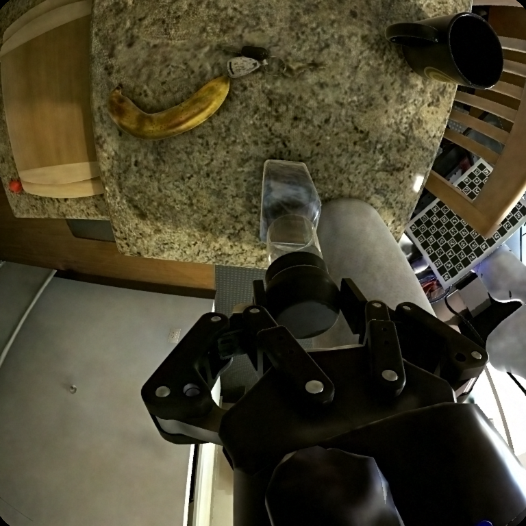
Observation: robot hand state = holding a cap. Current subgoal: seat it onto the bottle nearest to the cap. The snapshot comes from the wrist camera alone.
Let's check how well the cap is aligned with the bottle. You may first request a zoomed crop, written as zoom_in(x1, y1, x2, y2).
zoom_in(250, 210, 390, 350)
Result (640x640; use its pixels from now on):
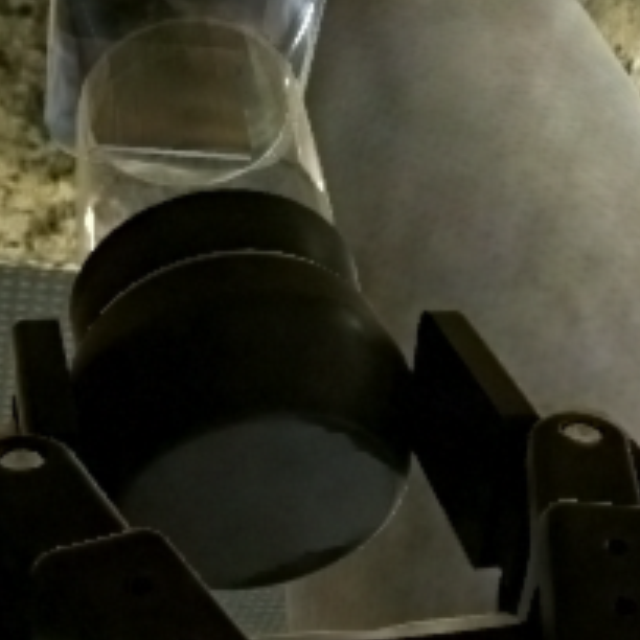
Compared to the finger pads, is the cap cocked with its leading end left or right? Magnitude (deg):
0°
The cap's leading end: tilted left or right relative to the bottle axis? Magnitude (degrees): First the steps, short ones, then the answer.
Leading end at [214, 304]
30 mm back along its center line: [243, 443]
If it were straight, that would be at [230, 448]
The difference has a component of 13.0 px right
At about 6.87 px/mm, that's 13.0 / 6.87 = 1.9 mm
Its tail end leans asin(1.9 / 30) = 4° that way, so its leading end points left
=> left, 4°
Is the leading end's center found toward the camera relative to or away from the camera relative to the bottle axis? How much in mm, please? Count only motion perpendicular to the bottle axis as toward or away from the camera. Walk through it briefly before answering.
Leading end at [214, 304], bottle at [207, 249]
Gap along the axis ≈ 11.1 mm
Pushed straight on, it lands at [209, 258]
Its miss has a component of 9.4 px away from the camera
Scale that way ≈ 4.36 px/mm
Offset = 9.4 / 4.36 = 2.2 mm
=> away, 2.2 mm
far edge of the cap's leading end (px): [225, 400]
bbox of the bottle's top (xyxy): [81, 148, 332, 336]
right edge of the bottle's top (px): [333, 234]
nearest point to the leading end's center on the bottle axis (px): [212, 295]
